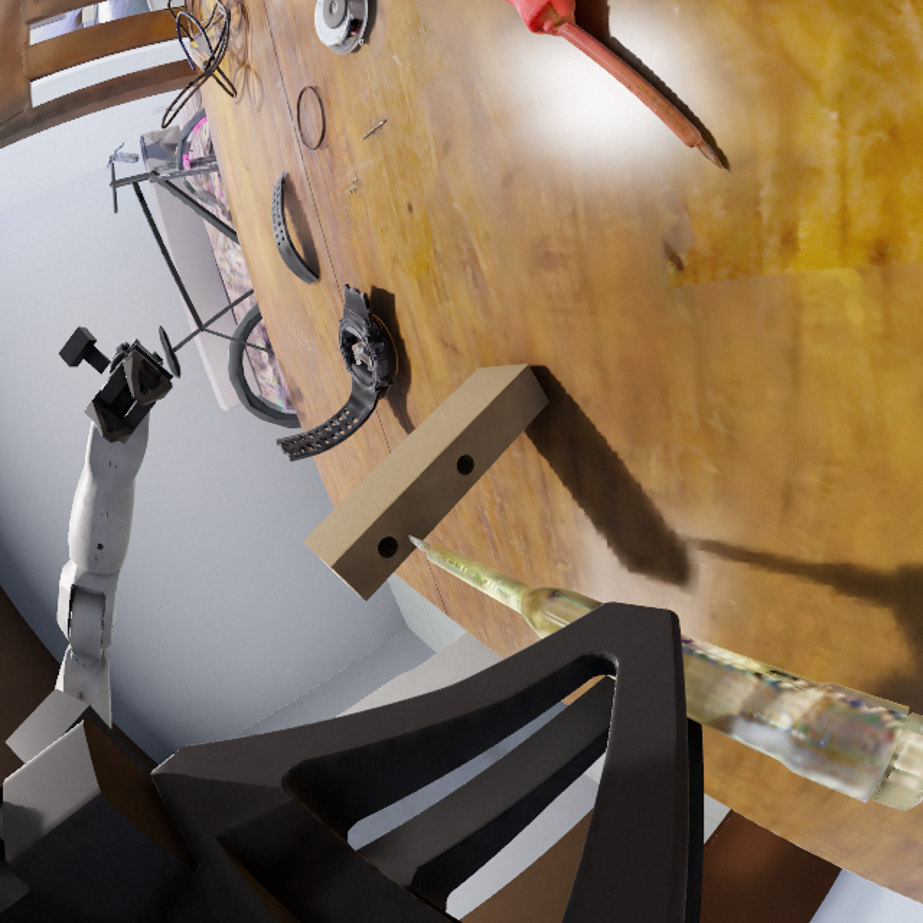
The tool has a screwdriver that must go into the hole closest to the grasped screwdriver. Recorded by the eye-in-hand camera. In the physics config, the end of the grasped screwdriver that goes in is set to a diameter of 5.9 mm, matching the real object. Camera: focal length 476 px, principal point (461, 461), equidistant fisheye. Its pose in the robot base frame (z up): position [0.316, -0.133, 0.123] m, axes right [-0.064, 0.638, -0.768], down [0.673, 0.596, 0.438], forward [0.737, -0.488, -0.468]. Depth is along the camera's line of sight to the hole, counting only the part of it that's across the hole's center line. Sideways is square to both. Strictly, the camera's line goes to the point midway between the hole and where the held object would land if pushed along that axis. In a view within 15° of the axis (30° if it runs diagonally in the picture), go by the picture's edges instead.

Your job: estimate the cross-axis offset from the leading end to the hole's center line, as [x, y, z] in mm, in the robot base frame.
[0.0, 0.0, 7.1]
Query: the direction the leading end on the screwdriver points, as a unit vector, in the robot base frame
[0.57, -0.82, -0.02]
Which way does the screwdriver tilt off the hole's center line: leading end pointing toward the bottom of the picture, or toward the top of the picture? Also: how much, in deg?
up, 1°
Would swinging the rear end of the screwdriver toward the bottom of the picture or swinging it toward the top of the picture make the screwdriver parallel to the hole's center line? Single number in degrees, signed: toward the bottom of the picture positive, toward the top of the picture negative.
-1
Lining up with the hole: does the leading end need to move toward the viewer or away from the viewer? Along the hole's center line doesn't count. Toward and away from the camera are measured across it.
toward
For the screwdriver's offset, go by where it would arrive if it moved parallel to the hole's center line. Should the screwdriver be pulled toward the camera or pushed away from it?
pulled
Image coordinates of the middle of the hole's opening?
(388, 547)
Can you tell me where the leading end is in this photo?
(410, 538)
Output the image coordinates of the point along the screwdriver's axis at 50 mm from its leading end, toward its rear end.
(508, 590)
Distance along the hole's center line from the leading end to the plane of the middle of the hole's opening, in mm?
3.2 mm
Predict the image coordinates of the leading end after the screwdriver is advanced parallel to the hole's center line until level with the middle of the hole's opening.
(405, 536)
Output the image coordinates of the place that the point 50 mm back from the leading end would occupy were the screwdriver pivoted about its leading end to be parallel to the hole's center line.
(510, 588)
